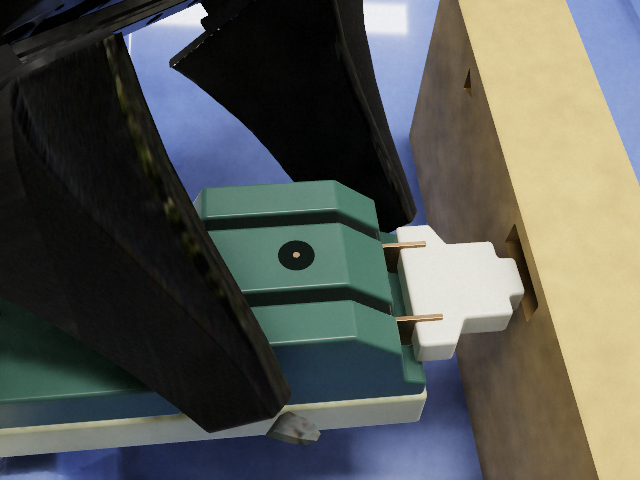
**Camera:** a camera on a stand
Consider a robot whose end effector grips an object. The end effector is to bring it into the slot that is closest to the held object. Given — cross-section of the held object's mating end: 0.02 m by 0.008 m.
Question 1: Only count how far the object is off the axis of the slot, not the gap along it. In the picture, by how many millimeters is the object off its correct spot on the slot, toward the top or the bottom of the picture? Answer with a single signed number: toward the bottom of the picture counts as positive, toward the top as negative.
+3 mm

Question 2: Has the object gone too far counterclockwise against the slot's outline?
Yes

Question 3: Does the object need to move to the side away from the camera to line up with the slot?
No

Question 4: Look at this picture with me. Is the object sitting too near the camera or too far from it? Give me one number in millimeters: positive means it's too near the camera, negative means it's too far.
-2 mm
